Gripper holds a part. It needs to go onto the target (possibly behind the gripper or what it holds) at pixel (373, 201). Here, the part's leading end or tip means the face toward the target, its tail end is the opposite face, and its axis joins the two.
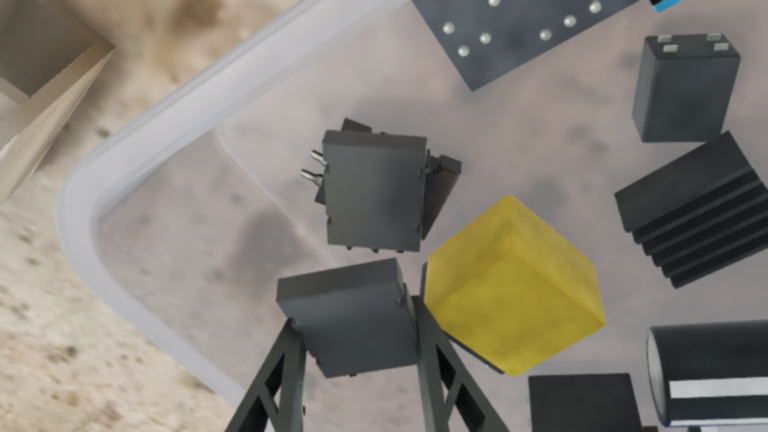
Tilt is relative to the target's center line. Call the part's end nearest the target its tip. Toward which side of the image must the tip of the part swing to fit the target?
Right

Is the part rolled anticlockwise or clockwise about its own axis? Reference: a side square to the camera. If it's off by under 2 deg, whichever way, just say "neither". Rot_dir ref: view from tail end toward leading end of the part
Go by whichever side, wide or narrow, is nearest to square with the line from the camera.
anticlockwise

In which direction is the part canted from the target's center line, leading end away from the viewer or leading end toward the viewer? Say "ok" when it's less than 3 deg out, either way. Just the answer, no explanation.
toward

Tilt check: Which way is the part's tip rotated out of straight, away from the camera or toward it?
The tip is rotated 7.6° toward the camera.

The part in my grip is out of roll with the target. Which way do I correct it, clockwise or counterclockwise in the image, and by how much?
Clockwise, by 14.2°.

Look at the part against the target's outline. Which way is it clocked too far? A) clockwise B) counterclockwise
B

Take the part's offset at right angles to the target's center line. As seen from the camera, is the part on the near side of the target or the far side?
far

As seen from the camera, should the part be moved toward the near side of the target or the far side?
near

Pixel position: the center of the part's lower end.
(357, 310)

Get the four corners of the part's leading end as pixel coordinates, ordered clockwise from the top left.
(278, 277), (396, 256), (426, 339), (326, 355)

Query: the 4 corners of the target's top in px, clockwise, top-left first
(321, 141), (426, 149), (419, 254), (327, 245)

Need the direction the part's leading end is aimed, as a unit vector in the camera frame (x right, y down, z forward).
[-0.04, -0.73, 0.68]

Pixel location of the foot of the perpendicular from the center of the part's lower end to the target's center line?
(354, 287)

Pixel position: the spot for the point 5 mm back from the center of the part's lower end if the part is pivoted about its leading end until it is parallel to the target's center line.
(353, 332)

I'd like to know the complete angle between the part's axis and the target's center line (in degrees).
12.8 deg
